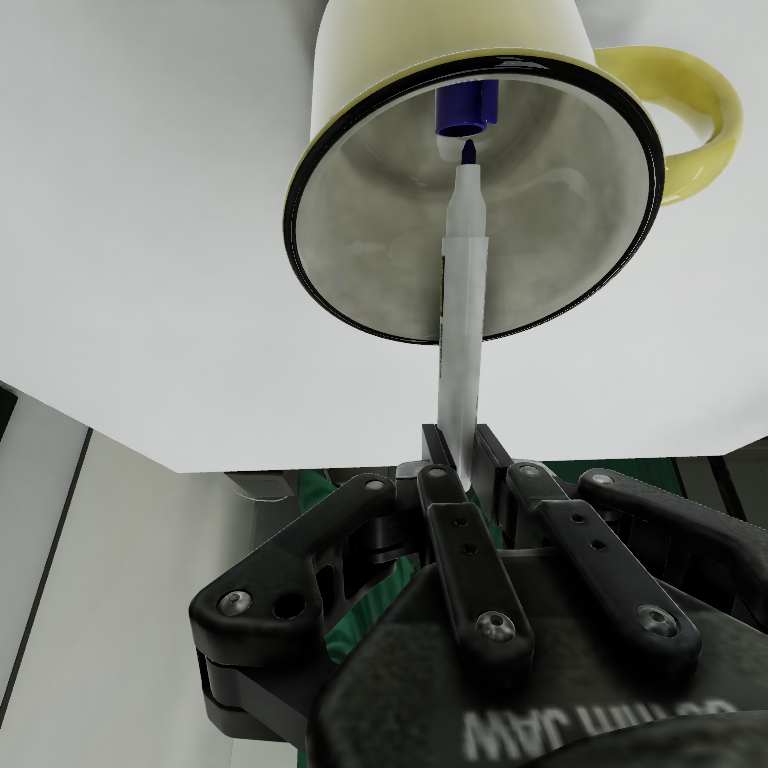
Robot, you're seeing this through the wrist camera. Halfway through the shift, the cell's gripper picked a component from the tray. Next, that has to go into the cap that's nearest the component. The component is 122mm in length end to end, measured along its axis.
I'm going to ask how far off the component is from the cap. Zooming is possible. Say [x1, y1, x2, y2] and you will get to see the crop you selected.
[410, 90, 530, 210]
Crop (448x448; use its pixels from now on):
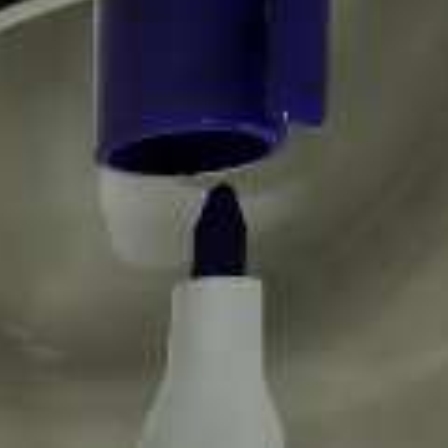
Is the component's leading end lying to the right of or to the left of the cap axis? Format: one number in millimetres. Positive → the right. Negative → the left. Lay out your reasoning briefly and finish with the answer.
Leading end at (222,182), cap at (188,153)
Gap along the axis ≈ 2.4 mm
Pushed straight in, it lands at (223,150)
Its miss has a component of 34.6 px to the right
Scale that way ≈ 12.47 px/mm
Offset = 34.6 / 12.47 = 2.8 mm
Answer: 2.8
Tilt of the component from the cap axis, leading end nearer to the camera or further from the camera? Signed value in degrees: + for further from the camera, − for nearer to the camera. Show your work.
Leading end at (222,182)
10 mm back along its center line: (216,317)
If it were straight, that would be at (218,316)
The difference has a component of 0.5 px further from the camera
At about 2.05 px/mm, that's 0.5 / 2.05 = 0.2 mm
Its rear end leans asin(0.2 / 10) = 1° that way, so its leading end points nearer to the camera
Answer: -1
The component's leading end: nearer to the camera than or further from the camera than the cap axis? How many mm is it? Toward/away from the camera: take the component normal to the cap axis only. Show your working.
Leading end at (222,182), cap at (188,153)
Gap along the axis ≈ 2.4 mm
Pushed straight in, it lands at (223,150)
Its miss has a component of 0.8 px nearer to the camera
Scale that way ≈ 3.29 px/mm
Offset = 0.8 / 3.29 = 0.2 mm
Answer: Nearer, 0.2 mm
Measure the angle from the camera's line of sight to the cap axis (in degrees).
77°
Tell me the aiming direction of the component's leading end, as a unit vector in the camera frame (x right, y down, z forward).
[-0.01, -0.95, -0.32]
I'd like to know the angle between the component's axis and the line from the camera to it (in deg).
79°
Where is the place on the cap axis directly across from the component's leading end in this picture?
(188,185)
